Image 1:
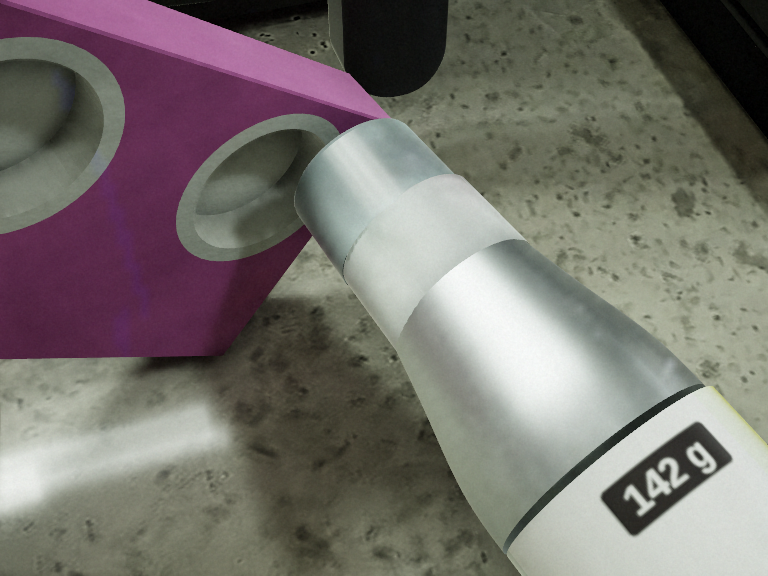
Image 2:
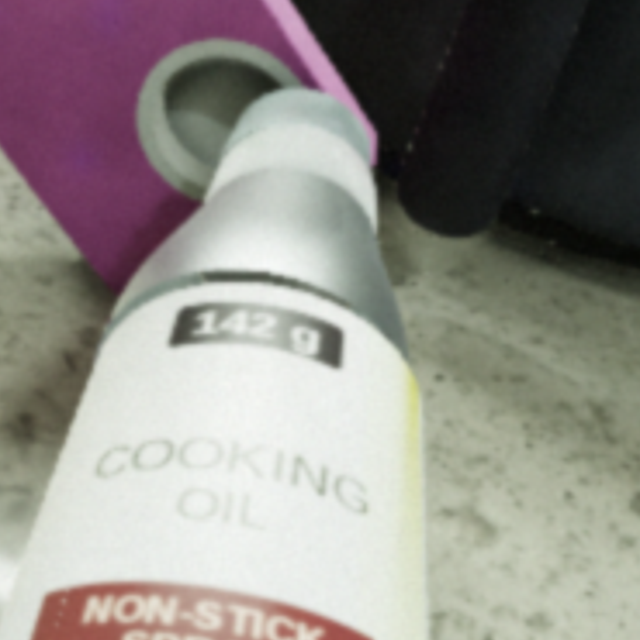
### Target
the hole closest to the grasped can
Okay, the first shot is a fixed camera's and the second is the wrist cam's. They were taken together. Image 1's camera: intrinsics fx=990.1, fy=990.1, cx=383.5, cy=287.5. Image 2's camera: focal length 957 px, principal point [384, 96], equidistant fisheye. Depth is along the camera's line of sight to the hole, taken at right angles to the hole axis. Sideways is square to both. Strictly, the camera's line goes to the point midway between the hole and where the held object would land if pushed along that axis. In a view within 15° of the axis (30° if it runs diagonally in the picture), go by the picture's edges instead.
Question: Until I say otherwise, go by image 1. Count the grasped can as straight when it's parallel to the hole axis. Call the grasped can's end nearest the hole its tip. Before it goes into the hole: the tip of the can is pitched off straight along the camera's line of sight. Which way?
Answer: Toward the lens

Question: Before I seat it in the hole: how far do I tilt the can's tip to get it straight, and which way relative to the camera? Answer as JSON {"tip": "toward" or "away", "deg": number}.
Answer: {"tip": "away", "deg": 3}

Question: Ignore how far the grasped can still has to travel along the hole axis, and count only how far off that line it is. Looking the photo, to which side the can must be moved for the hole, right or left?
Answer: Left

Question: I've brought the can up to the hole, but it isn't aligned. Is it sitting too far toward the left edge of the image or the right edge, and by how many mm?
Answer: The right edge, 19.1 mm

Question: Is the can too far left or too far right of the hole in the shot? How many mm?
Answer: Right, 19.1 mm
